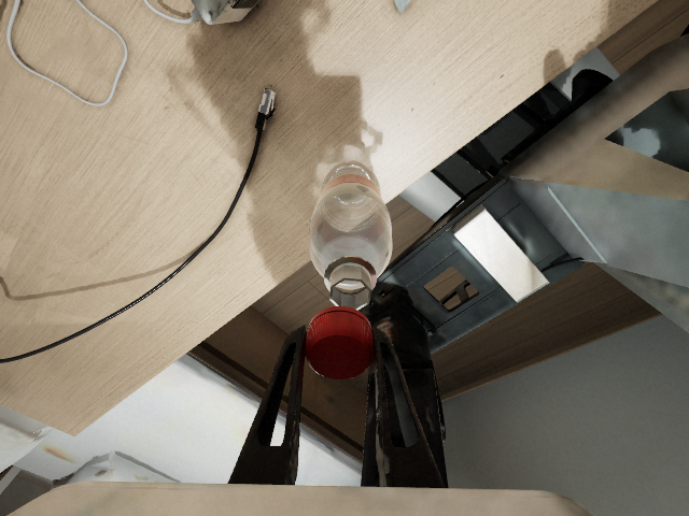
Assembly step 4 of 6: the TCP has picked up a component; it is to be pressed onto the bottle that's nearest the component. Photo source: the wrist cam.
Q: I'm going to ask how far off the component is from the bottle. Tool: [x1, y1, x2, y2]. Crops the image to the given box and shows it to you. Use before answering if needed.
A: [260, 200, 440, 380]
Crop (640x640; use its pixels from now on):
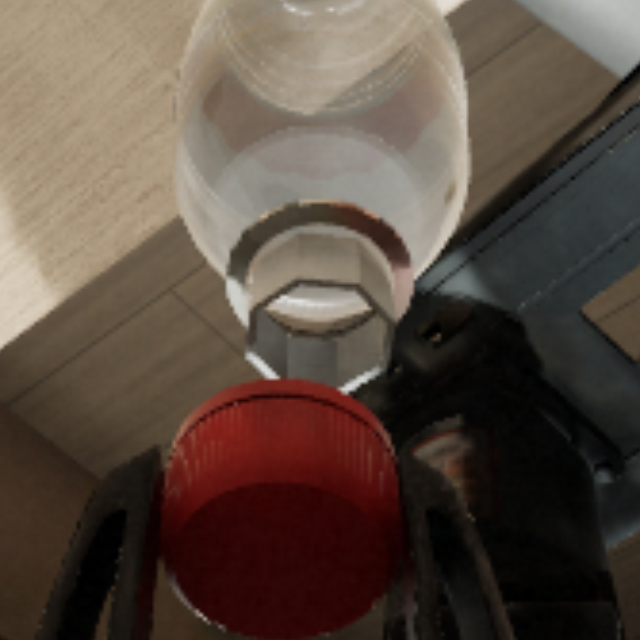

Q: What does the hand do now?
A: Swing the component's rear end 4.5 degrees away from the viewer, pivoting on its leading end. Shift the component 4.9 mm to the right and 3.9 mm away from the viewer. Then slide it straight on.
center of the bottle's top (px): (319, 339)
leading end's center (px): (282, 470)
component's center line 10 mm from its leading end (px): (281, 523)
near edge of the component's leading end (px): (284, 377)
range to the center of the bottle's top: 17.7 cm
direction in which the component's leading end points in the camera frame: [0.01, -0.45, 0.89]
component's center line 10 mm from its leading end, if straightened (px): (280, 527)
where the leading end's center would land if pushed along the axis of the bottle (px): (290, 319)
